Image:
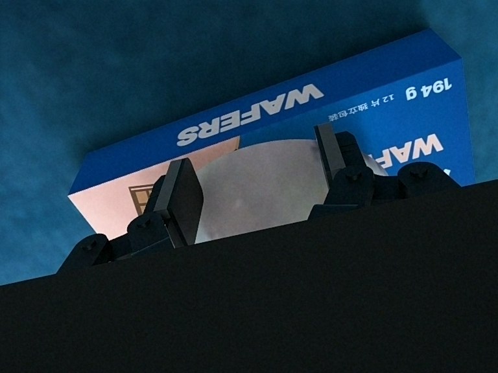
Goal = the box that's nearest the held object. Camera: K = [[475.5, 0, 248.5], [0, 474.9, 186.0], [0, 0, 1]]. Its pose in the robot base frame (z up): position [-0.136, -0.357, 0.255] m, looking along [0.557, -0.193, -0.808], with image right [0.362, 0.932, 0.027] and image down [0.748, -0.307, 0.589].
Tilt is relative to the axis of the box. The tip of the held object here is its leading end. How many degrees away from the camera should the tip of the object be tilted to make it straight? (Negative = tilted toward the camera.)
16°
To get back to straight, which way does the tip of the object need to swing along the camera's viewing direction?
Away from the camera
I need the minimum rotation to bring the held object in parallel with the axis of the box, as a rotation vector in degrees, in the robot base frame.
[-3, -15, 0]
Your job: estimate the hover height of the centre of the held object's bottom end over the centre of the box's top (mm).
20 mm
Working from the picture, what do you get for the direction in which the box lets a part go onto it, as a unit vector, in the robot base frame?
[0.00, 0.00, -1.00]
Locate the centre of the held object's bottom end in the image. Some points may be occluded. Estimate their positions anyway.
(280, 218)
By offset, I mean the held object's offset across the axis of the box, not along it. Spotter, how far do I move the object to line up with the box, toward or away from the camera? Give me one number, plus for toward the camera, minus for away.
-5 mm
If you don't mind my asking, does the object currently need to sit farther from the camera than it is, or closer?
farther
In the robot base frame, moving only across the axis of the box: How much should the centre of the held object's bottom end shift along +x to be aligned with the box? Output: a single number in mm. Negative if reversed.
5
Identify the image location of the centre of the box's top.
(279, 202)
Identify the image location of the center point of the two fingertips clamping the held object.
(255, 165)
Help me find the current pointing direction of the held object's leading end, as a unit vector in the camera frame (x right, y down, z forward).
[-0.08, -0.78, 0.62]
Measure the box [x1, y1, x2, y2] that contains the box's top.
[65, 55, 481, 304]
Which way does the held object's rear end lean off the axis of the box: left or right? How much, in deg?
Right, 1°
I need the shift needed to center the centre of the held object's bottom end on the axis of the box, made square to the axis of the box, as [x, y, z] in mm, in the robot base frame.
[5.4, -1.1, 0.0]
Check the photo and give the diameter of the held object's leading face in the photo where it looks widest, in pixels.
227 px
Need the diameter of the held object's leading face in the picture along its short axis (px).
131 px
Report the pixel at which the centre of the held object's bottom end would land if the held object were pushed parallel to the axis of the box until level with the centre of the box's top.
(277, 194)
